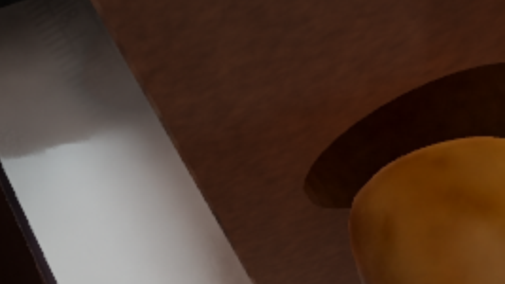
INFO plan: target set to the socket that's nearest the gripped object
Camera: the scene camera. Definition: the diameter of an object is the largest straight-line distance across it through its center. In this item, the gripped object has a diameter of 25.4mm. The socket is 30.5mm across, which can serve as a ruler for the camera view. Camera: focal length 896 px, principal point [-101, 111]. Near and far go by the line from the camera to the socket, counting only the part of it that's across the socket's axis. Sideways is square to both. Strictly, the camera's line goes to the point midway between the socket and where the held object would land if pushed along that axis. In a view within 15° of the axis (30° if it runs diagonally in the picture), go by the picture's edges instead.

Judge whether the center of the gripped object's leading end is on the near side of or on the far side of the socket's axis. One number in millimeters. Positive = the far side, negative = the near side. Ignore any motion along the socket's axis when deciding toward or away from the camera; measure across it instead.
-2.4
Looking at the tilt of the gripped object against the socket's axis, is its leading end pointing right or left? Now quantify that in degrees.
Right, 10.8°
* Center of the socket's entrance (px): [419, 142]
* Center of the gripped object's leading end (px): [436, 160]
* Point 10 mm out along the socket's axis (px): [466, 207]
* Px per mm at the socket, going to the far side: 3.0
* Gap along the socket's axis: 4.0 mm
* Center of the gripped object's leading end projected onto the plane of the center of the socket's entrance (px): [417, 135]
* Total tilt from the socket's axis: 11.1°
